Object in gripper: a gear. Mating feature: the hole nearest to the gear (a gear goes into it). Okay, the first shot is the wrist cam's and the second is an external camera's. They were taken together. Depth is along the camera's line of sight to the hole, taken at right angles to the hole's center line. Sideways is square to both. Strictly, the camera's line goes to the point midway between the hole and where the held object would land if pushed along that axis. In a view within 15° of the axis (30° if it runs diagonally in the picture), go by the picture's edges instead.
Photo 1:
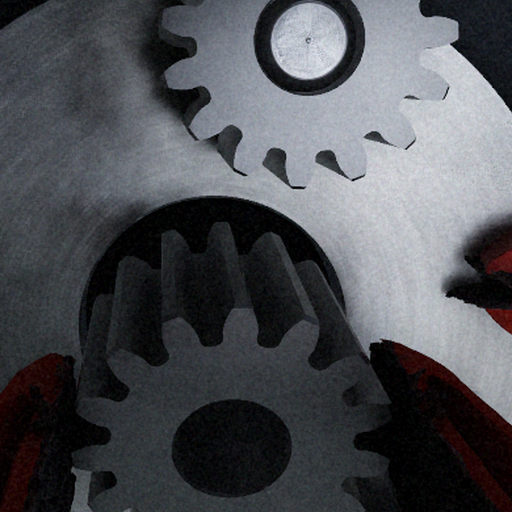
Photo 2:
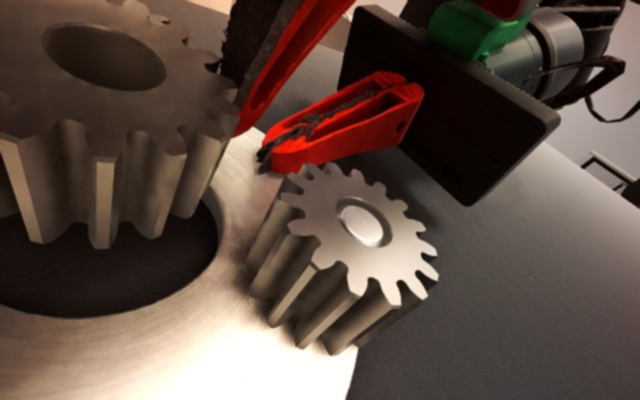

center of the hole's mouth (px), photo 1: [212, 327]
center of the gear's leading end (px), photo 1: [214, 336]
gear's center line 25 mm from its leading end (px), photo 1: [231, 446]
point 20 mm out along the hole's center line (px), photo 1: [223, 377]
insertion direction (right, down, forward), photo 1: [0.00, -0.12, 0.99]
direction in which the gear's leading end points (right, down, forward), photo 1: [0.00, -0.29, 0.96]
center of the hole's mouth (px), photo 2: [116, 213]
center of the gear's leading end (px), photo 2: [106, 160]
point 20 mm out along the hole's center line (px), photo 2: [115, 147]
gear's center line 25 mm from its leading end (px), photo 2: [110, 59]
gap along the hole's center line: 13.3 mm
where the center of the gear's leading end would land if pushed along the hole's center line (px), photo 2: [107, 201]
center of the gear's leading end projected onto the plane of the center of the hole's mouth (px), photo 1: [208, 307]
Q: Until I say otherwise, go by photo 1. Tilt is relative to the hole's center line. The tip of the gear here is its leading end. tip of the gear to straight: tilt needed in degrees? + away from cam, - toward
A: +10°
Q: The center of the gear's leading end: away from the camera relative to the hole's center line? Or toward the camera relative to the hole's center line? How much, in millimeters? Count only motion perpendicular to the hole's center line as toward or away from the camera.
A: toward, 4.1 mm
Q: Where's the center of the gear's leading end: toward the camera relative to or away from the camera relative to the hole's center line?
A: toward
